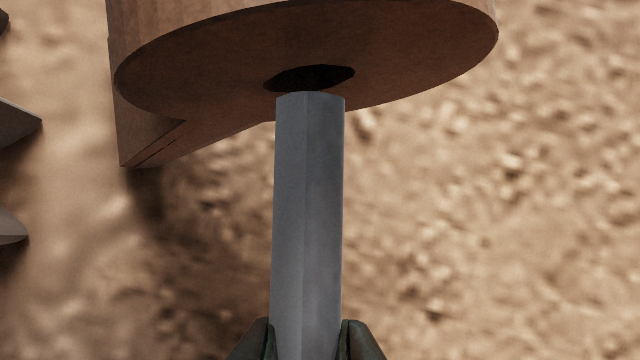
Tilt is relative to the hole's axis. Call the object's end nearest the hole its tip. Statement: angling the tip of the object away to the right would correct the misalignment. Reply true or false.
false

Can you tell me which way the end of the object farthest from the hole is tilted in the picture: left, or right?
Left

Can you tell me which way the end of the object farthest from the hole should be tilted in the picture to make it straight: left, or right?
Right

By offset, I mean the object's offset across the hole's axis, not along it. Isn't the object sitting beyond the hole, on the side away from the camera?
Yes

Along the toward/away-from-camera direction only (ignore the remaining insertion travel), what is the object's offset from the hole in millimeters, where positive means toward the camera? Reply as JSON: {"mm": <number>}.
{"mm": -3.3}
